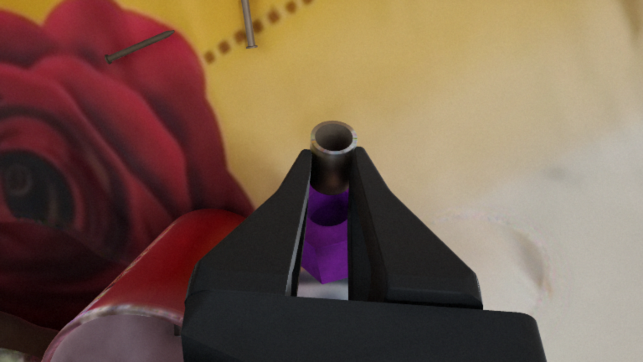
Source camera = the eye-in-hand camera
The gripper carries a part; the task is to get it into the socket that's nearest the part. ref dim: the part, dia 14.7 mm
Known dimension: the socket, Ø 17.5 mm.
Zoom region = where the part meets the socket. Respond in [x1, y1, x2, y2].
[260, 80, 430, 250]
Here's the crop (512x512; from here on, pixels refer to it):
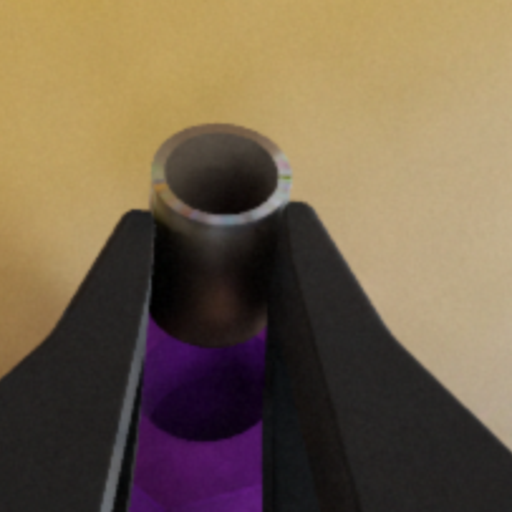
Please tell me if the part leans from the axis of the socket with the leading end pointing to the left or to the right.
Left
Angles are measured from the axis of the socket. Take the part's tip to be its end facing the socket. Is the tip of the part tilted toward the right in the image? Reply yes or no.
no
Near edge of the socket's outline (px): (216, 440)
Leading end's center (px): (210, 297)
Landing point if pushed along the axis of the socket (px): (222, 383)
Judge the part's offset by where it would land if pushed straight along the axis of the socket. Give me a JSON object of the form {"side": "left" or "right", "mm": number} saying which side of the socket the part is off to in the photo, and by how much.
{"side": "right", "mm": 1.7}
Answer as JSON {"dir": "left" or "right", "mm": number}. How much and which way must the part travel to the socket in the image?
{"dir": "left", "mm": 1.7}
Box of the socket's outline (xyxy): [135, 323, 280, 441]
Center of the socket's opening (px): (208, 380)
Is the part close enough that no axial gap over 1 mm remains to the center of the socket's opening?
No
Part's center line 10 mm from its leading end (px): (215, 237)
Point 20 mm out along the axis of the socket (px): (191, 275)
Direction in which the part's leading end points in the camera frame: [-0.05, 0.64, 0.77]
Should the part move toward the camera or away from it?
away
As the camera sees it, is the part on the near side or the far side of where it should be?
the near side
